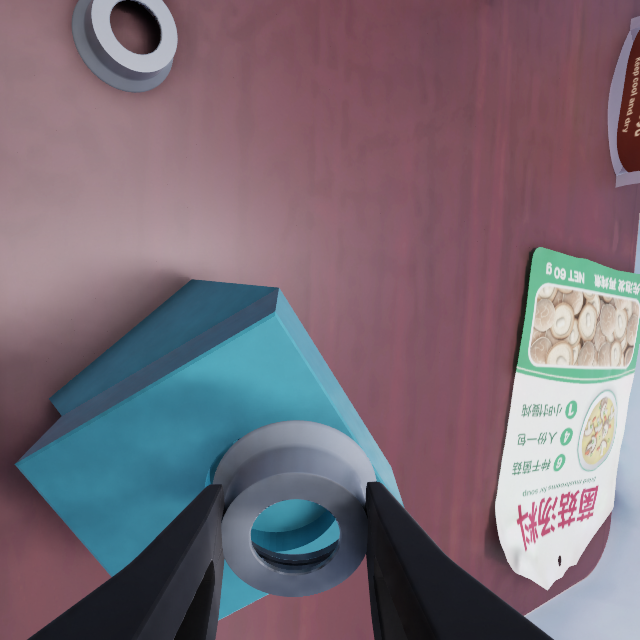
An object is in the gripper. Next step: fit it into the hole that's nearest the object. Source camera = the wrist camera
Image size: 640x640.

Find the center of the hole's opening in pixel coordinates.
x=274, y=493
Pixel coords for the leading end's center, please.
x=295, y=492
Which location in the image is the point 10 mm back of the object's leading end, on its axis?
x=295, y=521
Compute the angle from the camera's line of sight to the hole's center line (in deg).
34
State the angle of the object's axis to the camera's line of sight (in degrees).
36
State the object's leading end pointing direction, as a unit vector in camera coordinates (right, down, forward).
[-0.05, -0.31, 0.95]
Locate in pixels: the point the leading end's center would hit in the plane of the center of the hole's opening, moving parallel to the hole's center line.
x=295, y=435
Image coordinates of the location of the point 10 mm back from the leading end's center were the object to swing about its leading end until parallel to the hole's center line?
x=295, y=519
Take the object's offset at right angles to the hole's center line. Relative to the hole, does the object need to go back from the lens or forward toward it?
Back from the lens, 19 mm.
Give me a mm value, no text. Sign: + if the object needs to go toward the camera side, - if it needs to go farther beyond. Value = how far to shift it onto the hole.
-19
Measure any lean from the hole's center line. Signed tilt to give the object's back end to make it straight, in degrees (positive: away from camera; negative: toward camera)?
-2°
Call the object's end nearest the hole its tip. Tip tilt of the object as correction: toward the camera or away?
As correction, the tip should be tilted 2° away from the camera.
